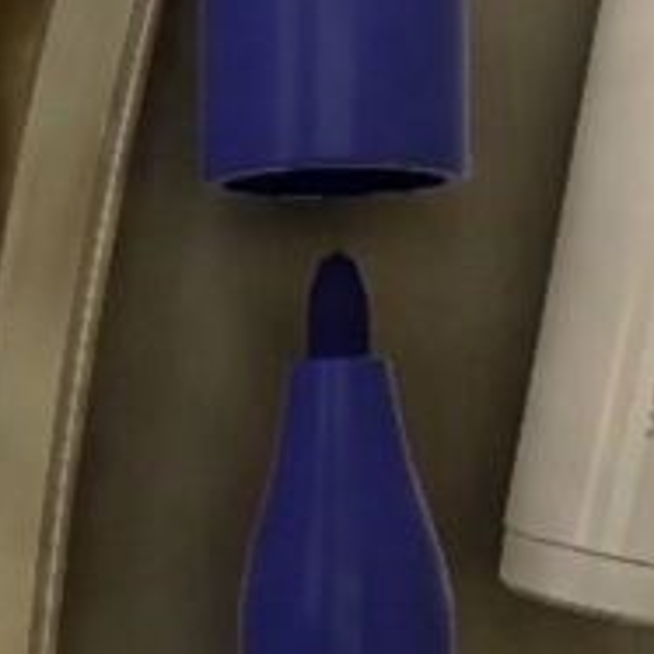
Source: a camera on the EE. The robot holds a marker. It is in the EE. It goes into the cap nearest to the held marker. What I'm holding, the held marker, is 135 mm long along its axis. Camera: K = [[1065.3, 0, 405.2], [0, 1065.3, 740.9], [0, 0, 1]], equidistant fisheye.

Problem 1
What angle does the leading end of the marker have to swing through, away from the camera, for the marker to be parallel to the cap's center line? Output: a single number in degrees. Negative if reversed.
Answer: -2

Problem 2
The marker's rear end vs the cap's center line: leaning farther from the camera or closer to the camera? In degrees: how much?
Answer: 2° closer
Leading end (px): (336, 248)
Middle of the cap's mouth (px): (334, 181)
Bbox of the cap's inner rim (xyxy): [220, 166, 447, 194]
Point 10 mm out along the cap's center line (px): (336, 325)
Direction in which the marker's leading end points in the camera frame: [-0.01, -0.93, -0.37]
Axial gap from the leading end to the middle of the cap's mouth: 4.8 mm
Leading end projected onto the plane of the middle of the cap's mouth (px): (335, 178)
